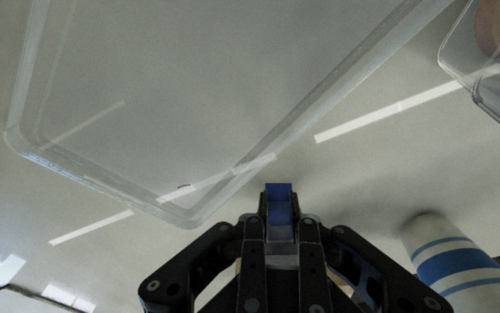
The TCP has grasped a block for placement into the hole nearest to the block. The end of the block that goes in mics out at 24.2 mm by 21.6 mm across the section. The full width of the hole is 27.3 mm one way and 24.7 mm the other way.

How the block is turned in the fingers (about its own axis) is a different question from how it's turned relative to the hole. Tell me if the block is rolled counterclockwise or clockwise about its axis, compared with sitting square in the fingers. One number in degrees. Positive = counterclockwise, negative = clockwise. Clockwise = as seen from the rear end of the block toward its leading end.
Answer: 4
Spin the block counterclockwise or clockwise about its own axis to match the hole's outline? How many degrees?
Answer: clockwise, 1 deg
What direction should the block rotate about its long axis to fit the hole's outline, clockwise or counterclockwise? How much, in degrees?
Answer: clockwise, 1 deg
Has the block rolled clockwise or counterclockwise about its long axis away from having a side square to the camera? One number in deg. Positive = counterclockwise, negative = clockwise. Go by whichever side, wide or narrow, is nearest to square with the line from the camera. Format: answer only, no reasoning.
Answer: 2
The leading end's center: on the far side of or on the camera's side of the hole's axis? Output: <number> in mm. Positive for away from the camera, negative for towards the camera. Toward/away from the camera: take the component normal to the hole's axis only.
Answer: 5.1
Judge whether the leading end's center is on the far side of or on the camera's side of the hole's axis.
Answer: far side
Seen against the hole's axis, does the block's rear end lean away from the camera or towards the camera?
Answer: away
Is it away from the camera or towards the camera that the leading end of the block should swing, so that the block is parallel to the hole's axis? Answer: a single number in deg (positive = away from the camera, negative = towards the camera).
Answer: 9
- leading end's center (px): [280, 216]
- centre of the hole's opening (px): [280, 226]
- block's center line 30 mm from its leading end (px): [278, 189]
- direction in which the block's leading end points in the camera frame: [0.11, 0.89, 0.44]
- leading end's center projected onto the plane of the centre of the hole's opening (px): [280, 222]
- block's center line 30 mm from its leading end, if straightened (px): [279, 193]
